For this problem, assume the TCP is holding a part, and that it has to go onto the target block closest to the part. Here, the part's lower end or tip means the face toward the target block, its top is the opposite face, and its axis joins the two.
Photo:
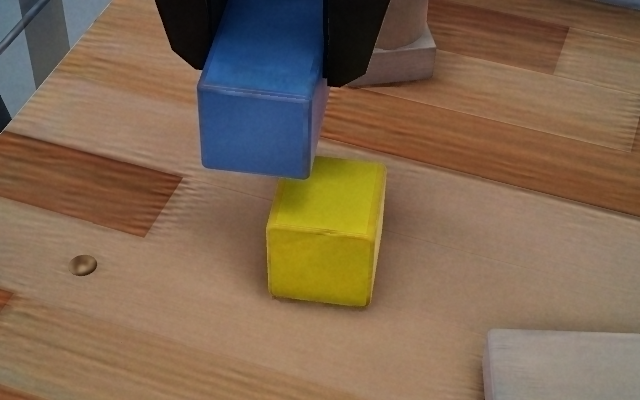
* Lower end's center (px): (275, 103)
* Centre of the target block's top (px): (328, 192)
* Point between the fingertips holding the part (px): (274, 52)
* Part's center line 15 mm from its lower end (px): (274, 61)
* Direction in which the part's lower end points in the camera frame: [-0.02, 0.71, 0.70]
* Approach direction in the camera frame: [-0.01, 0.71, 0.71]
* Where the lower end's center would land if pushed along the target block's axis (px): (275, 136)
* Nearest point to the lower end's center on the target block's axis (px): (328, 160)
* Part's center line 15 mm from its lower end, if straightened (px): (274, 61)
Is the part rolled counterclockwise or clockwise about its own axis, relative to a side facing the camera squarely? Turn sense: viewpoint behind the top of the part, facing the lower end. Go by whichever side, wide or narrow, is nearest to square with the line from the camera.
Clockwise
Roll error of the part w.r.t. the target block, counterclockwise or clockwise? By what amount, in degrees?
0°
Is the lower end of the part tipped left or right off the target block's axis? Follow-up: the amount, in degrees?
1° left
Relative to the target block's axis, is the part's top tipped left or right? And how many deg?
1° right
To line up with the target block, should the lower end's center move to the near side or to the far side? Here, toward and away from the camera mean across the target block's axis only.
Near side
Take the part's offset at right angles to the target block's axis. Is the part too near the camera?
No
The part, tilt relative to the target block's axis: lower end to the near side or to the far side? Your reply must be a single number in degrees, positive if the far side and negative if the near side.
0
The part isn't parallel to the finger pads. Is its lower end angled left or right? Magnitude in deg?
0°
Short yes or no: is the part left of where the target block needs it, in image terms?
Yes
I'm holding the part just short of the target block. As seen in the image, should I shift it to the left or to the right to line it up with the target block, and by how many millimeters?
To the right, 14.9 mm
